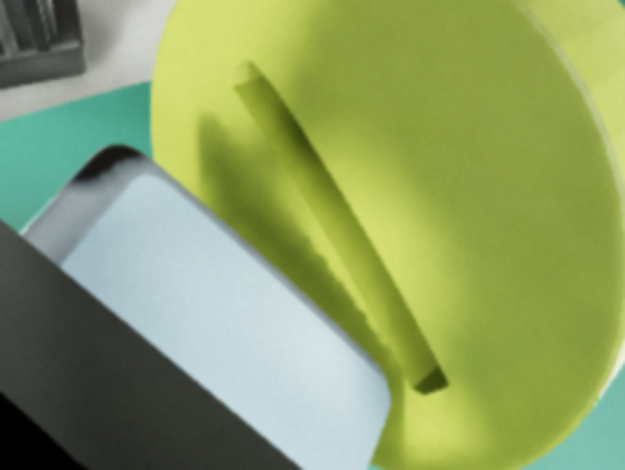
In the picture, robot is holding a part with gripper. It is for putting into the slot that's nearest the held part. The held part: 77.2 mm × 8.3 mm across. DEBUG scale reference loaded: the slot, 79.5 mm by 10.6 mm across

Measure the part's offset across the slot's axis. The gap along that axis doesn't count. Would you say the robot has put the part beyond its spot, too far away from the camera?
Yes
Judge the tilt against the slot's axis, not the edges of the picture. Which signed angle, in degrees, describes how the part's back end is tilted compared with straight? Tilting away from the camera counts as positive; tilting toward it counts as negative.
-9.5°
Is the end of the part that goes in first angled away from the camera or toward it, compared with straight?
away
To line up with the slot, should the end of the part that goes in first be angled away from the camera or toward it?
toward
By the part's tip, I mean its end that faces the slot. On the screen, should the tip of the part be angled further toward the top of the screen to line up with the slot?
No
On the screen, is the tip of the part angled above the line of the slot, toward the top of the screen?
Yes
